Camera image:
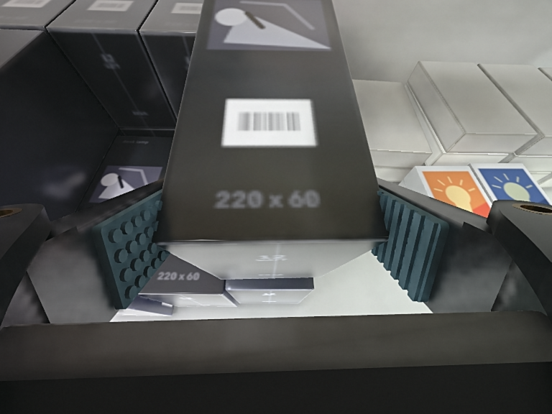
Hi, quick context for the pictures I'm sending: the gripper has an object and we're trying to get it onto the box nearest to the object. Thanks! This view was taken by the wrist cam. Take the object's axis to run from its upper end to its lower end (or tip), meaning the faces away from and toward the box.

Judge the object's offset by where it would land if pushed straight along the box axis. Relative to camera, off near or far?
Far
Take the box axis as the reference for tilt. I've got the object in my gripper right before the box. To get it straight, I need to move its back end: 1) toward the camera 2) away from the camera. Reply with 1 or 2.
2
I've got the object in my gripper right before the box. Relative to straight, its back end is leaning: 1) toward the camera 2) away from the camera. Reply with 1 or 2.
1
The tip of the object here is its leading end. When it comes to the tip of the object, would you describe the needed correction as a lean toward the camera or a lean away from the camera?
Toward
